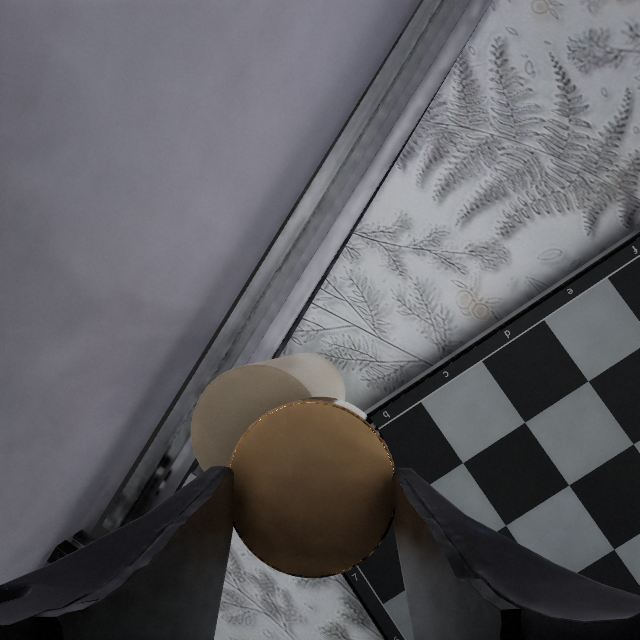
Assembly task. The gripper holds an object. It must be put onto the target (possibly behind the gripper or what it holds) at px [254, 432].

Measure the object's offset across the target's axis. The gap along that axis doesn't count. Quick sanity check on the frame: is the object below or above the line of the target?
Below
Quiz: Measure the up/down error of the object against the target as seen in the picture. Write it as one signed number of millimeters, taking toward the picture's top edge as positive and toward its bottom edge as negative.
-10 mm
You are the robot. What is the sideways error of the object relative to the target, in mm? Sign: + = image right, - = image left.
+21 mm
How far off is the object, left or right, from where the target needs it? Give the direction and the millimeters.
21 mm right
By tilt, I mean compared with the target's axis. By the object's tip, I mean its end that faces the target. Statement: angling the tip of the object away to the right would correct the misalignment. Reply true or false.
true
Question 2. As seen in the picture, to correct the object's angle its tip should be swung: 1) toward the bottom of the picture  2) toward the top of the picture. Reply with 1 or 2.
2
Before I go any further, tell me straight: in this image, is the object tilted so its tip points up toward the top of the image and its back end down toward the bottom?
No
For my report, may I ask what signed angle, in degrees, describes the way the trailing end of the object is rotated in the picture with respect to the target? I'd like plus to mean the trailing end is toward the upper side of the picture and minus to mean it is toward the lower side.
+4.7°
